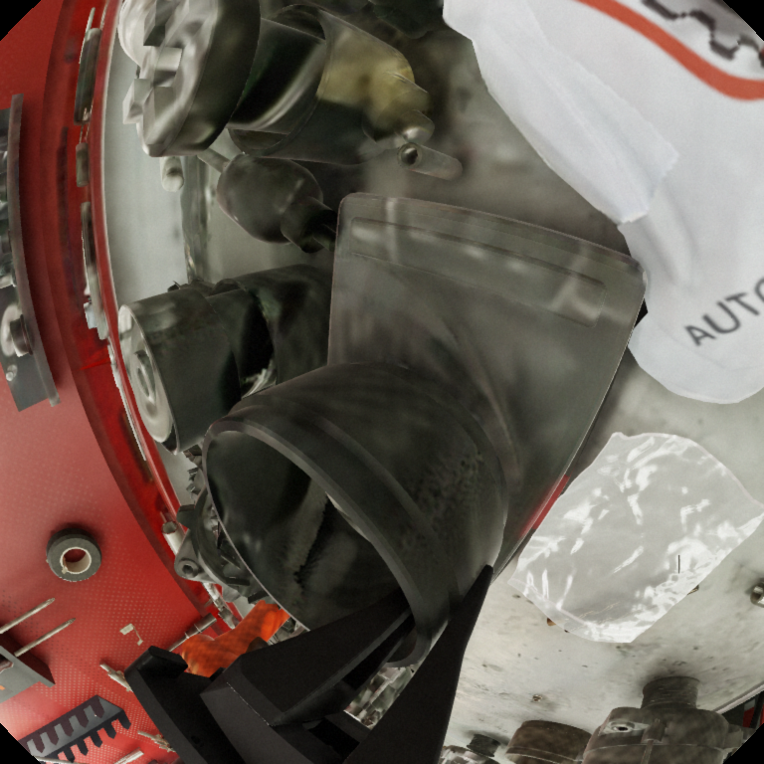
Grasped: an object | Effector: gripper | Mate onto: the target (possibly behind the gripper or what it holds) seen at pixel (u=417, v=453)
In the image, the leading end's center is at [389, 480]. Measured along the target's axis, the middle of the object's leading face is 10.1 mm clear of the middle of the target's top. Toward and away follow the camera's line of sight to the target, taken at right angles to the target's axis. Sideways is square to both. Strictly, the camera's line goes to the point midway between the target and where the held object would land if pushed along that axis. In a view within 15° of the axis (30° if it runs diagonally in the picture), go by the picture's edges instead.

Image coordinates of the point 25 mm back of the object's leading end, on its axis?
[356, 509]
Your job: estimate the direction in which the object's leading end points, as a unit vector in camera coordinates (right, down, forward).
[0.58, -0.31, 0.76]
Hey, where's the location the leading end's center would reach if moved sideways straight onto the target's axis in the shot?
[405, 465]
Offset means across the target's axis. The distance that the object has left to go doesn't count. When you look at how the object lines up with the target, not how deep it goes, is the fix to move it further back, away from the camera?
No
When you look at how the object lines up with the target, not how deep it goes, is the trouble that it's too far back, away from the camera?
Yes
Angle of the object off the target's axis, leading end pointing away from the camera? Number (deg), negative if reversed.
3.2
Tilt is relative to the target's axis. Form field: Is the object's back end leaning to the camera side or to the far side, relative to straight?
The back end leans 3.2° to the camera side.
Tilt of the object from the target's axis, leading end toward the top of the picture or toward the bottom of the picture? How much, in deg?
1.1° down
